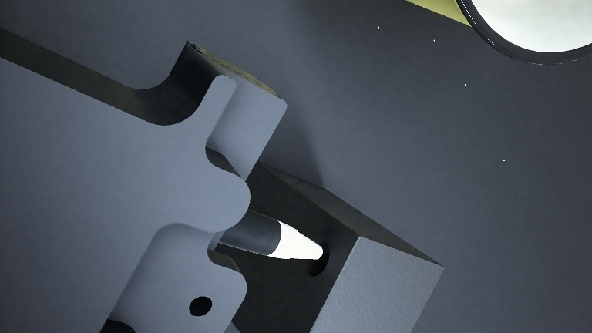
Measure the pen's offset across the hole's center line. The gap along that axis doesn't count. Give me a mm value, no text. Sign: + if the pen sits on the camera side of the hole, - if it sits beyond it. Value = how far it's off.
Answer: 4.1

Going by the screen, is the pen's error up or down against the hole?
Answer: The error is up on the screen.

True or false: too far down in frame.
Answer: False

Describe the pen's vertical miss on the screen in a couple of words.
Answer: Too far up

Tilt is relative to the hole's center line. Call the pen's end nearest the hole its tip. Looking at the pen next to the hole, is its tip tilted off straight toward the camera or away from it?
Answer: Its tip is tilted off toward the camera.

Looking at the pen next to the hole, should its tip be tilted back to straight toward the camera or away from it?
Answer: Its tip should be tilted back away from the camera.
